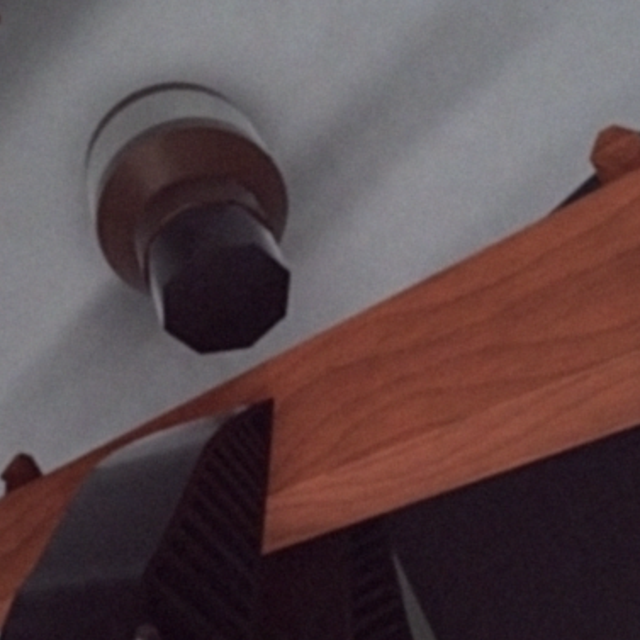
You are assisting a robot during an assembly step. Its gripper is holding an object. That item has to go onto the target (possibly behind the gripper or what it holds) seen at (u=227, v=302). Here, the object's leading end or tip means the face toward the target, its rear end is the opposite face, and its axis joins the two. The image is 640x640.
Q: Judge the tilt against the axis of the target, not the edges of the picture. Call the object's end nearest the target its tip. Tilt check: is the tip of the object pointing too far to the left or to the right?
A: right
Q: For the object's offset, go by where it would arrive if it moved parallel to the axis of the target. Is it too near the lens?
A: Yes
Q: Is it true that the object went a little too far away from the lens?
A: No
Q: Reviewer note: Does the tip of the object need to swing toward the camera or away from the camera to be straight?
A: The tip needs to swing 12.8° away from the camera.
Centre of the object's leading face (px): x=245, y=333
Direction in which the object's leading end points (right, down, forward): [-0.08, -0.85, 0.52]
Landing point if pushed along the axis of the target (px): x=218, y=268
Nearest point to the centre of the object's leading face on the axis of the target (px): x=254, y=369
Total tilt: 18.9°
